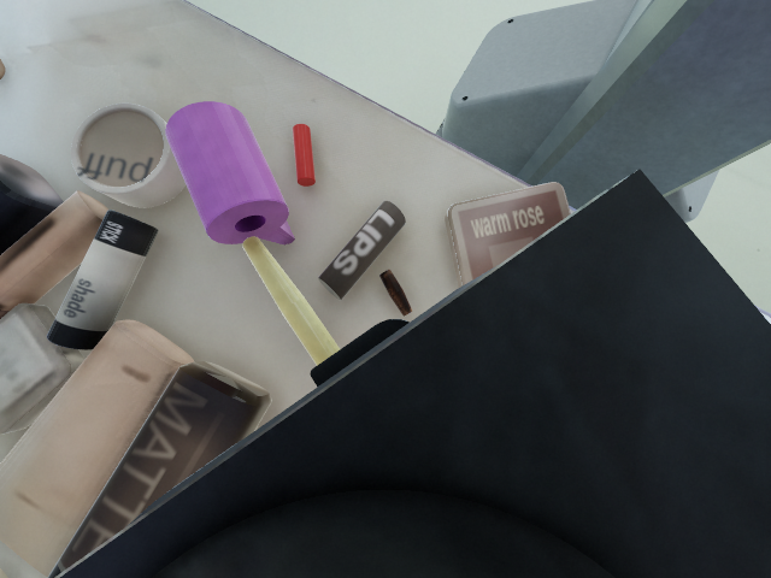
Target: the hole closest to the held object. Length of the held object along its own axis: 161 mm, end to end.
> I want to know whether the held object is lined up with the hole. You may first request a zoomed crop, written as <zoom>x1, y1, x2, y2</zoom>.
<zoom>160, 160, 310, 310</zoom>
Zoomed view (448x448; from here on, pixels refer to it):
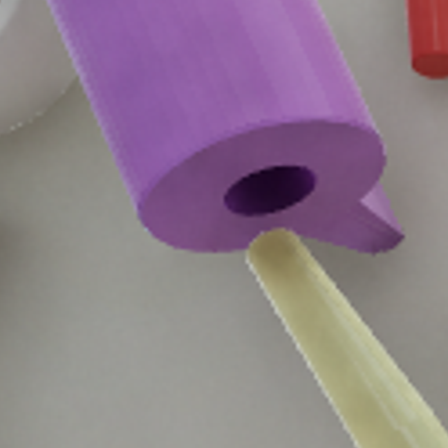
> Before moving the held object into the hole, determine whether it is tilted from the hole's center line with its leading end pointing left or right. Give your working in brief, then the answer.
Leading end at (266,241)
30 mm back along its center line: (394,422)
If it were straight, that would be at (355,442)
The difference has a component of 43.8 px right
At about 8.08 px/mm, that's 43.8 / 8.08 = 5.4 mm
Its tail end leans asin(5.4 / 30) = 10° that way, so its leading end points left
Answer: Left
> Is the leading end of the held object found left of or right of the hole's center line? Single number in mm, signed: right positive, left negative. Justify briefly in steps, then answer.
Leading end at (266,241), hole at (271,191)
Gap along the axis ≈ 5.5 mm
Pushed straight in, it lands at (251,205)
Its miss has a component of 24.3 px left
Scale that way ≈ 7.91 px/mm
Offset = 24.3 / 7.91 = 3.1 mm
Answer: -3.1
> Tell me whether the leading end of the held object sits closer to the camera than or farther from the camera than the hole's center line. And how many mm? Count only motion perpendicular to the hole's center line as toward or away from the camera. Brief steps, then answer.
Leading end at (266,241), hole at (271,191)
Gap along the axis ≈ 5.5 mm
Pushed straight in, it lands at (251,205)
Its miss has a component of 7.3 px farther from the camera
Scale that way ≈ 3.6 px/mm
Offset = 7.3 / 3.6 = 2.0 mm
Answer: 2.0 mm farther
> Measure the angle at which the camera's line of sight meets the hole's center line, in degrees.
63
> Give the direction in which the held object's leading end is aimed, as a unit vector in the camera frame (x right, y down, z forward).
[-0.59, -0.80, 0.09]
